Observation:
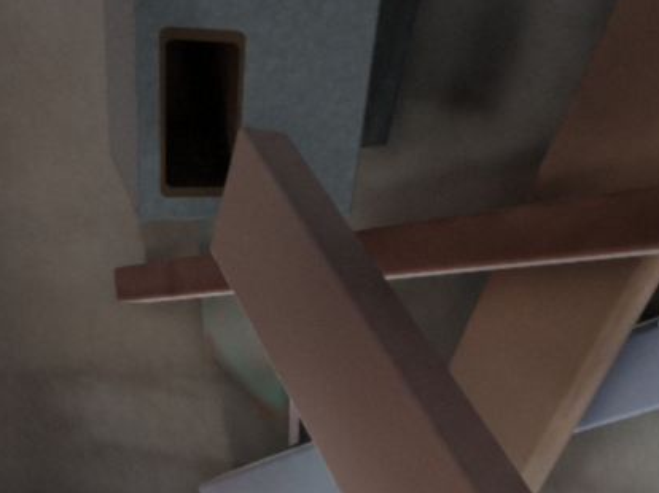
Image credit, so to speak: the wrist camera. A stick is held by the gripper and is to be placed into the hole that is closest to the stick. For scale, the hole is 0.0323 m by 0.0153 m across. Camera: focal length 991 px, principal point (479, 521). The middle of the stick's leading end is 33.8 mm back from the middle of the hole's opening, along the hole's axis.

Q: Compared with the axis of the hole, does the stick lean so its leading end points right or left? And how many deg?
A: left, 1°

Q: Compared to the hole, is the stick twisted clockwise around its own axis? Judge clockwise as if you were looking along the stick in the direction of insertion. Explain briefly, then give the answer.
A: Across its leading end, its midline runs from (223, 190) to (271, 197)
Matched to the hole, that would run from (223, 195) to (272, 193)
So it's rolled about 10° clockwise
Answer: yes

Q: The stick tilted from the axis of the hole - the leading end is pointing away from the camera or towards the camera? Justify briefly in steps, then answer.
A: If it were straight, the stick would be seen about 32° from end-on
It's seen about 35° from end-on
Its rear end leans 35 - 32 = 3° away from the camera, so its leading end points towards the camera
Answer: towards
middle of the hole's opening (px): (201, 117)
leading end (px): (248, 194)
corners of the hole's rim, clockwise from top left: (165, 38), (240, 43), (233, 186), (165, 187)
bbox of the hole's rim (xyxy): [165, 38, 240, 187]
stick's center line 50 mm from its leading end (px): (342, 350)
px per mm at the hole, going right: 4.6
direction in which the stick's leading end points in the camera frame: [-0.45, -0.71, 0.54]
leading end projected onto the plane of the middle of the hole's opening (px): (203, 116)
